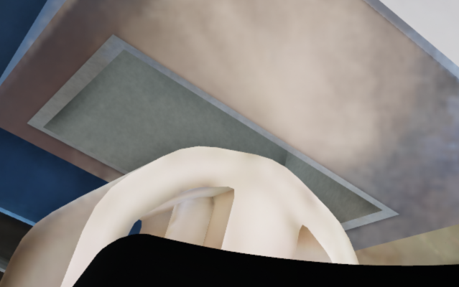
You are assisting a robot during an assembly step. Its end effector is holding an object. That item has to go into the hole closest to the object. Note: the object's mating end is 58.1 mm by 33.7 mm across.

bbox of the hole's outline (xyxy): [42, 49, 382, 245]
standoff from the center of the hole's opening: 2.4 mm
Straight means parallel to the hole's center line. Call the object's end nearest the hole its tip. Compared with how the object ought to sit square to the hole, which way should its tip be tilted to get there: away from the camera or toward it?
Away from the camera
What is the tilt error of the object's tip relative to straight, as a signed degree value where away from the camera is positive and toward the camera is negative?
-4.7°
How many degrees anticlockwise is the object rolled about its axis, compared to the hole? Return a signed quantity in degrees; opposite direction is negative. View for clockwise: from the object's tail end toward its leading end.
-0.3
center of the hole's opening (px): [212, 168]
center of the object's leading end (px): [226, 182]
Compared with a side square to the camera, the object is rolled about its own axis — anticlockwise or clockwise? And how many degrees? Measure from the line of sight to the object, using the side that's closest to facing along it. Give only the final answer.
29.4 deg clockwise
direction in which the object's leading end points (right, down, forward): [0.22, -0.83, 0.52]
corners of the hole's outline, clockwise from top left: [42, 127], [124, 49], [382, 210], [269, 245]
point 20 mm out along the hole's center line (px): [185, 261]
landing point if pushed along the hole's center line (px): [228, 172]
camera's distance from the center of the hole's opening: 11.8 cm
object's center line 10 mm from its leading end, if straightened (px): [214, 228]
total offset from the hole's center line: 3.4 mm
